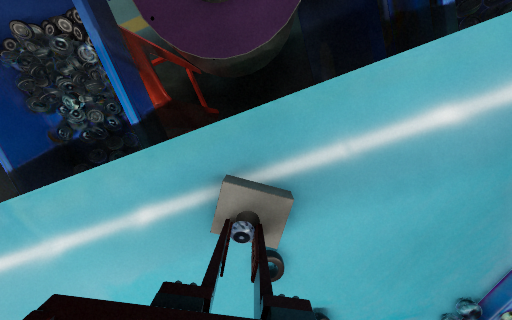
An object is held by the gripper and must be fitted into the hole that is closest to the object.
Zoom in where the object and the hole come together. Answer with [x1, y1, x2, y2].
[200, 190, 300, 290]
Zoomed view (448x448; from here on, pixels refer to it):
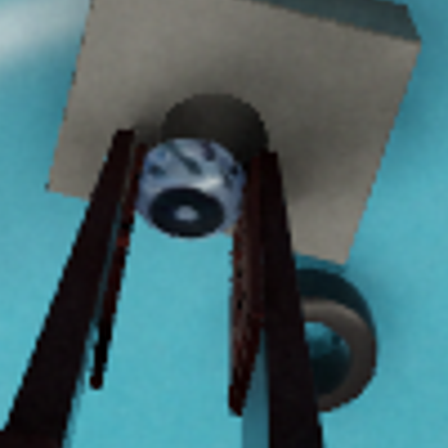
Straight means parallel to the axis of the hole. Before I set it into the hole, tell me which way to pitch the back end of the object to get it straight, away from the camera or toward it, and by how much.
Toward the camera by 16°
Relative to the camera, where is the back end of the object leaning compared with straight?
Away from the camera
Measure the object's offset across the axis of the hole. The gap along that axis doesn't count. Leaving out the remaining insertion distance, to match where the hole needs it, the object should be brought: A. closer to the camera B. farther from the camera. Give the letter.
A
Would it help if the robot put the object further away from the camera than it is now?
No
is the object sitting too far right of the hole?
no
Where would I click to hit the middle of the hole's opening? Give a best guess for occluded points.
(213, 141)
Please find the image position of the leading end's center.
(192, 166)
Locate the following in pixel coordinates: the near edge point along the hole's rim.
(220, 92)
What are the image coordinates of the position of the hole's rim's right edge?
(267, 148)
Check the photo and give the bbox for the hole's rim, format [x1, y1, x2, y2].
[160, 92, 267, 189]
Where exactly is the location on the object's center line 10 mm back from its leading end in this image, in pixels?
(187, 206)
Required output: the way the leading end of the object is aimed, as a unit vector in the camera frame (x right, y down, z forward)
[0.04, -0.48, 0.87]
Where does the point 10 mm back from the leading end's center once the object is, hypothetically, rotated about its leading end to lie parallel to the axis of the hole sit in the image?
(188, 195)
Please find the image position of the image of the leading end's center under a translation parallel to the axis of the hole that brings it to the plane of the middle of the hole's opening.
(194, 154)
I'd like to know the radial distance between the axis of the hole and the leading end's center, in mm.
5.4 mm
